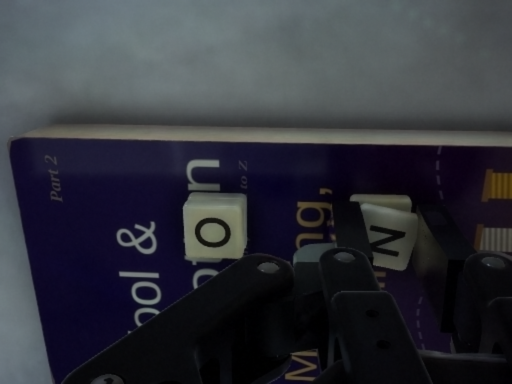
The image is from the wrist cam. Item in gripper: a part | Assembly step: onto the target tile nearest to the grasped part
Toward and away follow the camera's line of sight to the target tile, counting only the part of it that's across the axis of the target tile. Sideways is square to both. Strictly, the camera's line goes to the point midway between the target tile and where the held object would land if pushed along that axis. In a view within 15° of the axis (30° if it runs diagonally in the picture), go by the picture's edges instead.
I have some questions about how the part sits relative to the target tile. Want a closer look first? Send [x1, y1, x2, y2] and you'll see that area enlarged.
[330, 180, 440, 290]
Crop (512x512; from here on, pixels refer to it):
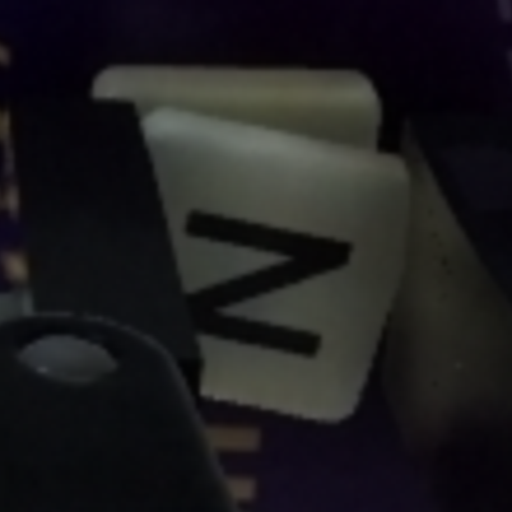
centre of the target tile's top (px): (231, 218)
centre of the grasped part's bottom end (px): (245, 253)
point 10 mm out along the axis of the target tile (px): (253, 284)
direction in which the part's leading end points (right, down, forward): [0.09, -0.38, 0.92]
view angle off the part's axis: 28.0°
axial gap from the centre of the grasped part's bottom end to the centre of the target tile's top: 1 mm
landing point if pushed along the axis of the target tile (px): (243, 247)

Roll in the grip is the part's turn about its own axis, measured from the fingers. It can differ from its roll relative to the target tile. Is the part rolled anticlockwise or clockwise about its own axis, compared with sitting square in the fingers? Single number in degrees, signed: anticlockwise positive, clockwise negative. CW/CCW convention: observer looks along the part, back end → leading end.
-10.5

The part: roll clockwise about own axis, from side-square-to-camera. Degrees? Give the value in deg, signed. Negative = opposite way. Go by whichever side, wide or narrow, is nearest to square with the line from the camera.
+30.3

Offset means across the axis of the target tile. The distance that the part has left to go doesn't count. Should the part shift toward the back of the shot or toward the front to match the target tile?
Toward the front

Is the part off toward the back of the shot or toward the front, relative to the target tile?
Toward the back

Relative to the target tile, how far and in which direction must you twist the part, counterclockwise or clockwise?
Twist it 11.4° counterclockwise.
